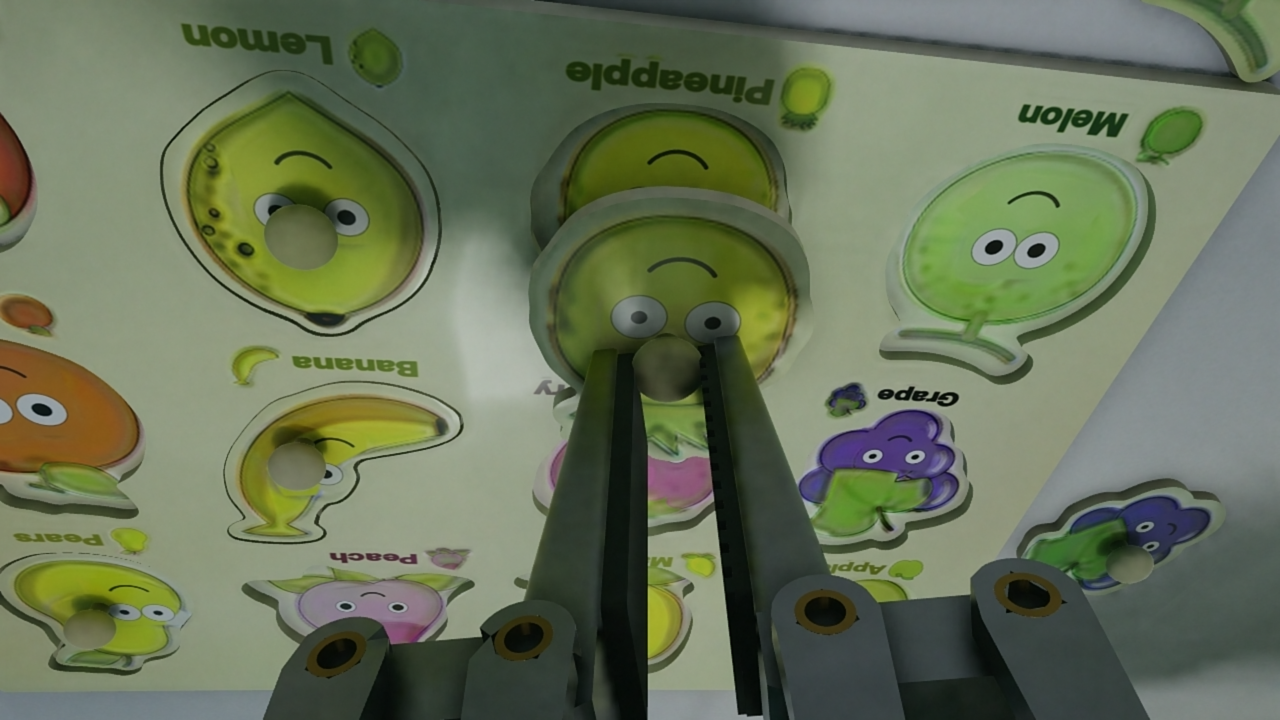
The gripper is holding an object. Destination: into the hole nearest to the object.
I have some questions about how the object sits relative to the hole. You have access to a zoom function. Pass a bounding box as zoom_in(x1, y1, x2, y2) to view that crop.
zoom_in(430, 80, 1000, 650)
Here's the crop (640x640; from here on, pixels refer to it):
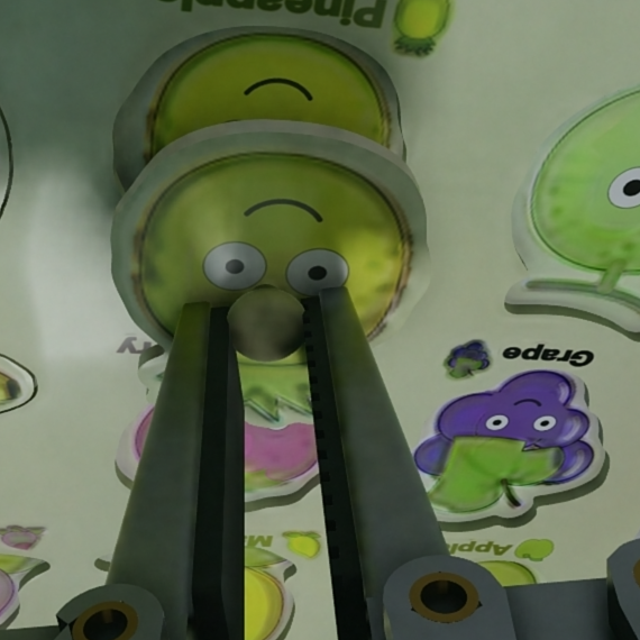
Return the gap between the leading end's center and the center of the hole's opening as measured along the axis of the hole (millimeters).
23
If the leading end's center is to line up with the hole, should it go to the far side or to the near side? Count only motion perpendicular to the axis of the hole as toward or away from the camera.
Near side
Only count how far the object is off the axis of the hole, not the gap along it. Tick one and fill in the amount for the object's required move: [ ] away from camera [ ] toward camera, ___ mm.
Toward camera, 2 mm
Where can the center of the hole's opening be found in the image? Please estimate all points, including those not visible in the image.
(255, 195)
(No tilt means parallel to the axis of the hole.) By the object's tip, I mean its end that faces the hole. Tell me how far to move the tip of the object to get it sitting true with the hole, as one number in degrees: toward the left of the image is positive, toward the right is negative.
3°
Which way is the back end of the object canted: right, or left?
It's canted left.
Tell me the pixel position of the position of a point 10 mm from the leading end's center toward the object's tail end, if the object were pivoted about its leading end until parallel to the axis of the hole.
(273, 329)
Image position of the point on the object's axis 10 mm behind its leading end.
(270, 330)
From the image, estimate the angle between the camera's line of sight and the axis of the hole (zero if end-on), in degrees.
35
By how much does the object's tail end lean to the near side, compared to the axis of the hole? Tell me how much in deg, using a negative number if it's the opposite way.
-1
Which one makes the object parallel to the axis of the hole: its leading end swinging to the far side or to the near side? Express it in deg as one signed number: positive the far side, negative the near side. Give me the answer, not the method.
1
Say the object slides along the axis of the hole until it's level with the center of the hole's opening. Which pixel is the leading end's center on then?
(257, 206)
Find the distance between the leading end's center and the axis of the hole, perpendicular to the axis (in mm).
2
